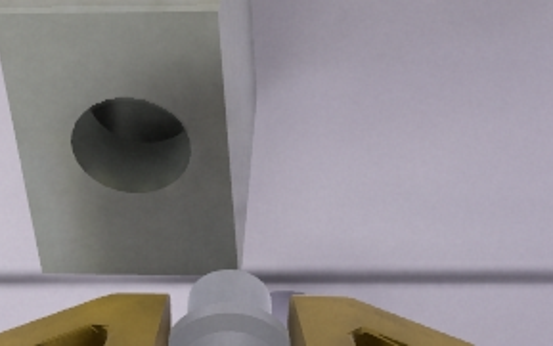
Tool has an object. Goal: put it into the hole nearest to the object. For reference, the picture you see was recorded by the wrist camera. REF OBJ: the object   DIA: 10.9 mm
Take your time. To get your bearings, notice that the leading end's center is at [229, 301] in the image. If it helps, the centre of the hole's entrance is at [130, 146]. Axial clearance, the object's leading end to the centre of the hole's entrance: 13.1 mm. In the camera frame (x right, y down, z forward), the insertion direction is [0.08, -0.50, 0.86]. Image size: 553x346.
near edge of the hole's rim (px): [137, 98]
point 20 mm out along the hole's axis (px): [93, 303]
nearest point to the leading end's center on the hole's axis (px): [108, 242]
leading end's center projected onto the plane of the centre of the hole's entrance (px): [239, 201]
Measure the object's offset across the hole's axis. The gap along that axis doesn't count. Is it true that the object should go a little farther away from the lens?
No
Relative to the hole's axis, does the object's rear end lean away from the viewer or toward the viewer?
toward
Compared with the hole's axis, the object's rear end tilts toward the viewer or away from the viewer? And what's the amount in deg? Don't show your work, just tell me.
4° toward
